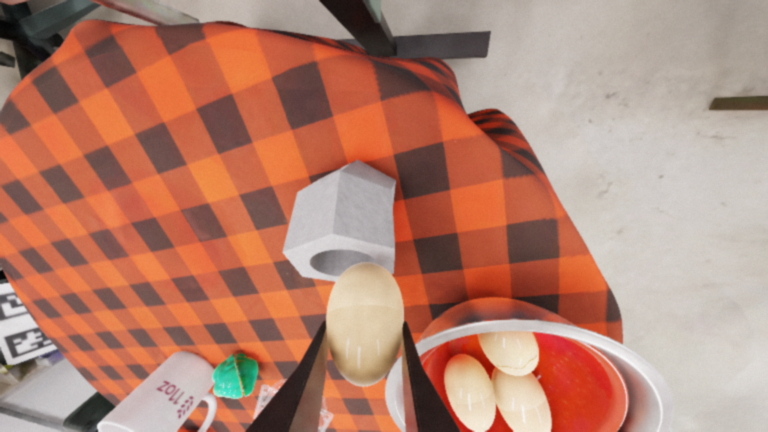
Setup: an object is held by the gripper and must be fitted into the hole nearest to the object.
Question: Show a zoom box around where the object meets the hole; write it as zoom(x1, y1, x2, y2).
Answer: zoom(240, 170, 470, 400)
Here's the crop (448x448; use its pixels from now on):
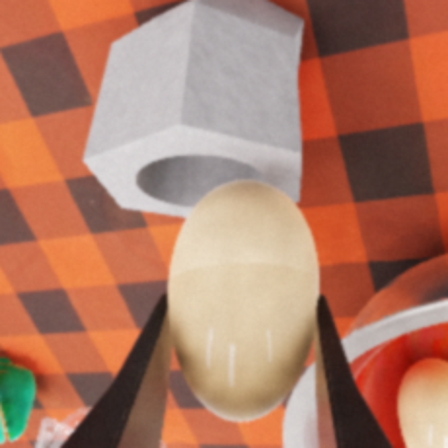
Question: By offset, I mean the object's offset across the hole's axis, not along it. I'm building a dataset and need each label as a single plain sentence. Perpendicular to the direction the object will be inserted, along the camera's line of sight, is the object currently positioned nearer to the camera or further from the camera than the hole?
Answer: It is positioned nearer to the camera.
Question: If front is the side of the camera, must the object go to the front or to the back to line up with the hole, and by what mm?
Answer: To the back, 9.6 mm.
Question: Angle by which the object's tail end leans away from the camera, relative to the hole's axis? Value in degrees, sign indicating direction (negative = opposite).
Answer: +1
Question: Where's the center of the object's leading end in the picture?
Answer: (246, 184)
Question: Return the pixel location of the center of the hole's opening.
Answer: (202, 184)
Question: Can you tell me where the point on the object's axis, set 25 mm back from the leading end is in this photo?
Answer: (245, 260)
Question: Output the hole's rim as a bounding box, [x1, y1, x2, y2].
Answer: [135, 154, 266, 207]
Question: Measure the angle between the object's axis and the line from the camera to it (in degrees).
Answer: 67
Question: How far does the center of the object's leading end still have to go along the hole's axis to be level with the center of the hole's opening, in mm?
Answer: 3.8 mm
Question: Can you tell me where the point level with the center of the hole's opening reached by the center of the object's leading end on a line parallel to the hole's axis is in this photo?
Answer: (246, 174)
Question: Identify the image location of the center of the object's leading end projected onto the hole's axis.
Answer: (201, 194)
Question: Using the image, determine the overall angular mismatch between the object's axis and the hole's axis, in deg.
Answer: 1
